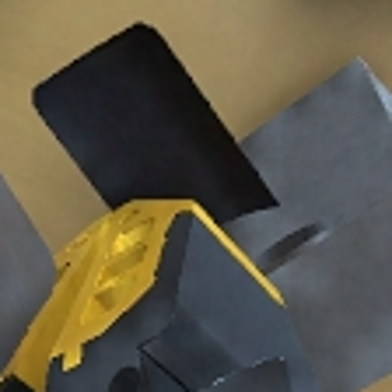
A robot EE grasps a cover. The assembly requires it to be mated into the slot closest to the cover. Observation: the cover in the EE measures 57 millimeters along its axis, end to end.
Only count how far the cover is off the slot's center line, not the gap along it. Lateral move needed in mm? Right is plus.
8.6 mm

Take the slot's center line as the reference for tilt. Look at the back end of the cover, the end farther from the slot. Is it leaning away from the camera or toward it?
Toward it

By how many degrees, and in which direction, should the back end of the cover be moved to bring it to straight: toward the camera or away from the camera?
2°, away from the camera

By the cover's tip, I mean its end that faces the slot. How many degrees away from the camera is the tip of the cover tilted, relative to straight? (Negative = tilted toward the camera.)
2°

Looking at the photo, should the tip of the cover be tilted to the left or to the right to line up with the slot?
To the right.

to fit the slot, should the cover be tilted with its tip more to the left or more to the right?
right
